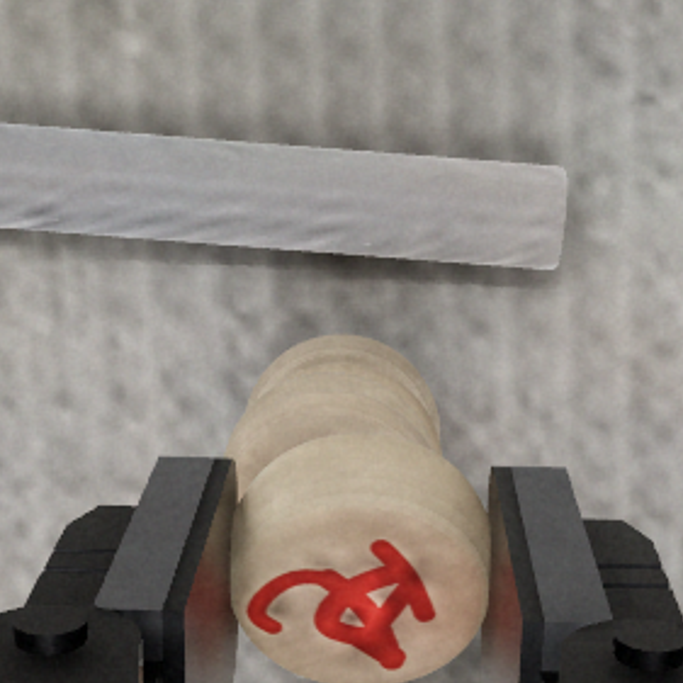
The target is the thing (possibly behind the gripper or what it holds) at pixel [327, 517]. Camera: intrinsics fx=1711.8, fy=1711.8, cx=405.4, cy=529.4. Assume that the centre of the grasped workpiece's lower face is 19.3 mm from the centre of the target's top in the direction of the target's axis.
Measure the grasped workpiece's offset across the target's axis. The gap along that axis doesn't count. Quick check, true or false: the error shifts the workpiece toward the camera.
True
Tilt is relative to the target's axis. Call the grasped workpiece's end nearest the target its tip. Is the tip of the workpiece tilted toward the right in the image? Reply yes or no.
no
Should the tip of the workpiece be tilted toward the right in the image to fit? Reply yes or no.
yes
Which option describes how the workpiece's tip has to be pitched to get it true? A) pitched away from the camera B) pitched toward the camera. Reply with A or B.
A
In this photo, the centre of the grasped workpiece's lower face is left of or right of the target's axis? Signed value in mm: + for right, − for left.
3.6
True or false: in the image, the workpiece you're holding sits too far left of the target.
False
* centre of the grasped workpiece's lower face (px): (362, 524)
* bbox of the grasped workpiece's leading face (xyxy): [237, 424, 486, 614]
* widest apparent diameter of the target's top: 218 px
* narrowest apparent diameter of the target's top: 208 px
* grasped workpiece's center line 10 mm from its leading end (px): (359, 595)
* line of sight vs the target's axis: 16°
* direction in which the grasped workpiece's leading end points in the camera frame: [0.01, -0.65, 0.76]
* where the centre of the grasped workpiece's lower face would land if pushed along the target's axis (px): (368, 474)
